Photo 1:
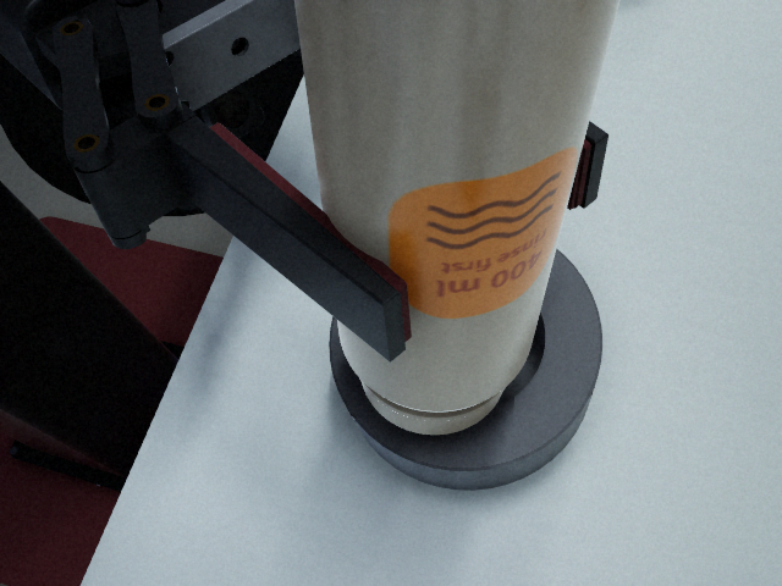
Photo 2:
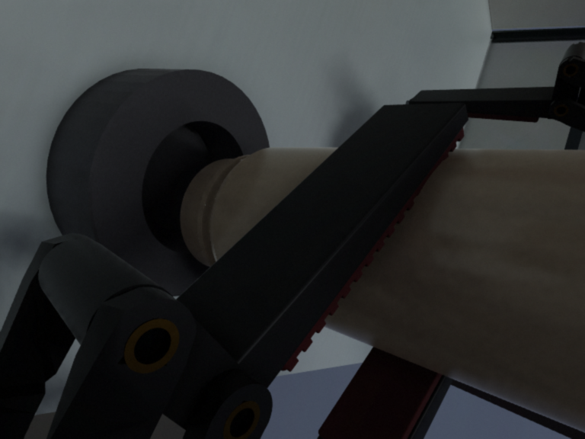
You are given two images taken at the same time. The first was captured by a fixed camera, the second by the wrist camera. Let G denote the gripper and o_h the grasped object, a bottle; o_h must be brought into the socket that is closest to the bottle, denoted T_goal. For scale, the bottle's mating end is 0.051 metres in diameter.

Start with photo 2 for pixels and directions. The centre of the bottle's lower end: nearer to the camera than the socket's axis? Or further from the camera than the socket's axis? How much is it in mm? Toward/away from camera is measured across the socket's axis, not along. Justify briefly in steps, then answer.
Photo 2: leading end at [228, 214], socket at [201, 189]
Photo 1: leading end at [433, 367], socket at [463, 335]
Let g be the gap along the axis, d the offset away from photo 2's camera, and s the offset downward in photo 2
s ≈ 6.8 mm
In photo 2 it looks 13.6 mm out along the axis: 0.68 g + 0.74 d - 0.02 s = 13.6
In photo 1 it looks -9.3 mm out along the axis: 0.37 g - 0.89 d + 0.27 s = -9.3
Solving: g = 4.5 mm, d = 14.4 mm
Answer: Further, 14.4 mm
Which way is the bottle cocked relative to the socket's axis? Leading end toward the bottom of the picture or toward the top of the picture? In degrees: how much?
Down, 4°
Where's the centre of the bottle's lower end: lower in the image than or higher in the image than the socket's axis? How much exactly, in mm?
Lower, 6.8 mm
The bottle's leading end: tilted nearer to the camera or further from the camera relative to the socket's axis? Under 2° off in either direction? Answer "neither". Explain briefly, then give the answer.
If it were straight, the bottle would be seen about 47° from end-on
It's seen about 38° from end-on
Its back end leans 47 - 38 = 9° nearer to the camera, so its leading end points further from the camera
Answer: Further
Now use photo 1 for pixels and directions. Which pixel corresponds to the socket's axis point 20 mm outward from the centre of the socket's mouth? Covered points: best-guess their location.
[460, 311]
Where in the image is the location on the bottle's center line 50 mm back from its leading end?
[437, 282]
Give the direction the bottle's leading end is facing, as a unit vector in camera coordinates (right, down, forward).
[0.01, 0.53, 0.84]
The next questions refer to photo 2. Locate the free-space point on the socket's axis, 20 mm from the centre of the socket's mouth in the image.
[237, 198]
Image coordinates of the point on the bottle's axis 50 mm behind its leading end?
[318, 232]
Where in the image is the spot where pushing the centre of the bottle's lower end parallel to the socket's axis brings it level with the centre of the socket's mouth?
[221, 211]
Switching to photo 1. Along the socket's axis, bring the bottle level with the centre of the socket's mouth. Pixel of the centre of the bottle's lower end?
[434, 372]
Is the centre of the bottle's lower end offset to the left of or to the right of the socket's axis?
Left
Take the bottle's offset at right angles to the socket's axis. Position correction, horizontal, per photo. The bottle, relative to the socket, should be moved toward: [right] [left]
Right
